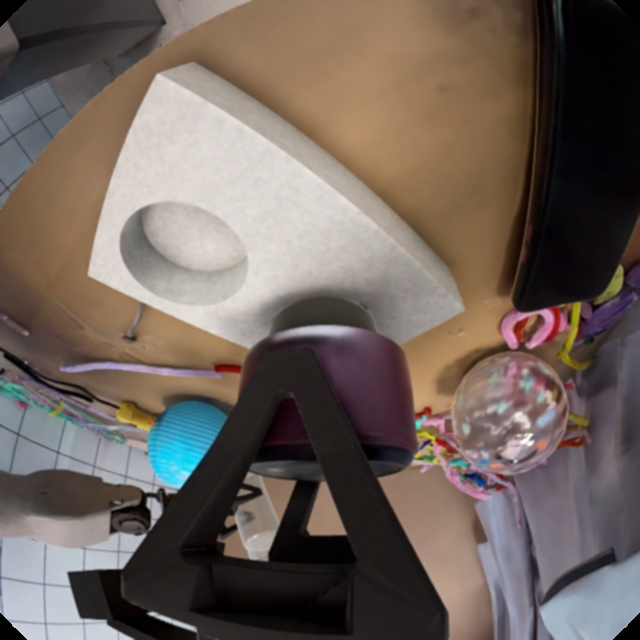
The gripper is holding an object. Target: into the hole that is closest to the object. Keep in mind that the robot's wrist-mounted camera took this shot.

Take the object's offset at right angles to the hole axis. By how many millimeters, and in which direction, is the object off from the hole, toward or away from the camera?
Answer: 10 mm toward the camera
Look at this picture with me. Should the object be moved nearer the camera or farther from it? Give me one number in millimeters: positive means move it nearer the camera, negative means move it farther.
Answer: -10 mm
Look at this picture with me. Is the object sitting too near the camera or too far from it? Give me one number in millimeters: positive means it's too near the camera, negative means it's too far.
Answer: +10 mm
